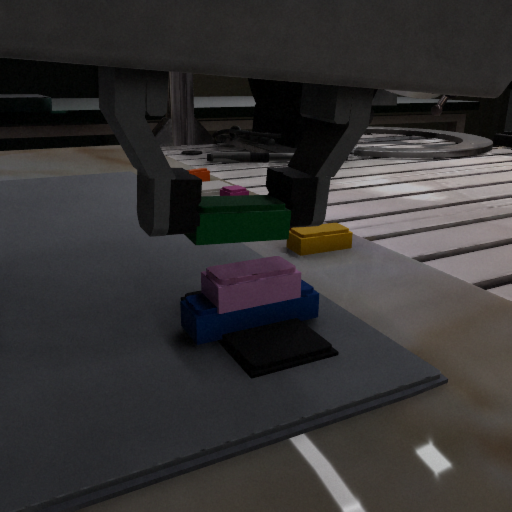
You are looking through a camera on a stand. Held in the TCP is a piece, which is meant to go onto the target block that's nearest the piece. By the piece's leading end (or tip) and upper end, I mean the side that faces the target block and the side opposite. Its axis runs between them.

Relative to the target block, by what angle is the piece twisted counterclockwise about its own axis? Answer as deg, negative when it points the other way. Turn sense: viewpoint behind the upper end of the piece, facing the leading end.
-2

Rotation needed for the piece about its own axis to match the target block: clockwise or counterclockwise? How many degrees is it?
Counterclockwise, 2°

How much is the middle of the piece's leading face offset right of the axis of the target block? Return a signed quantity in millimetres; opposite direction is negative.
-5.7

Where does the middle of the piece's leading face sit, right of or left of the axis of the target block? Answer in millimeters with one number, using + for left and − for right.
5.7

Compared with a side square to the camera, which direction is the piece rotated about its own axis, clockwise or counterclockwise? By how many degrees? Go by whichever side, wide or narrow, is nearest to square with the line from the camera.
Counterclockwise, 24°

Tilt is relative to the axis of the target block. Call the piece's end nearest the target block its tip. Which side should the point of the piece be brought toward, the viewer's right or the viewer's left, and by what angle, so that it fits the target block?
The viewer's right, 4°

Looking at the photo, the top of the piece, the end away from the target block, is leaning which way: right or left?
right

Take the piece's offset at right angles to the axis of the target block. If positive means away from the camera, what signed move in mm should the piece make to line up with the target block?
+8.2 mm

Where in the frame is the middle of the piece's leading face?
[234, 234]

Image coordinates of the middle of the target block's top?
[251, 266]

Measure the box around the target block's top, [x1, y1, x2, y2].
[204, 254, 298, 280]

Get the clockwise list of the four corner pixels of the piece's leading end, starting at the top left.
[180, 230], [267, 225], [288, 239], [195, 245]

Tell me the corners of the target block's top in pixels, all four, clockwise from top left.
[204, 266], [278, 254], [298, 266], [220, 280]

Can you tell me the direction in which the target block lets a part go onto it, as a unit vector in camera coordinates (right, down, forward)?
[-0.01, 0.94, 0.33]

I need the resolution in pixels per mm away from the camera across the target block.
1.0

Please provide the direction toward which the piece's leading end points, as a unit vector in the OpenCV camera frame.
[-0.08, 0.94, 0.32]

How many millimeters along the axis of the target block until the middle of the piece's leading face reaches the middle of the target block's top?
14.2 mm

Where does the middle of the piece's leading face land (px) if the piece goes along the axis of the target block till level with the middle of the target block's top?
[234, 275]

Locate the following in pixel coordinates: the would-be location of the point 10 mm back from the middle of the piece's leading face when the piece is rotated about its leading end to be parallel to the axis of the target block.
[234, 205]

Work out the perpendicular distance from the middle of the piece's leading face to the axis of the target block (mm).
10.0 mm
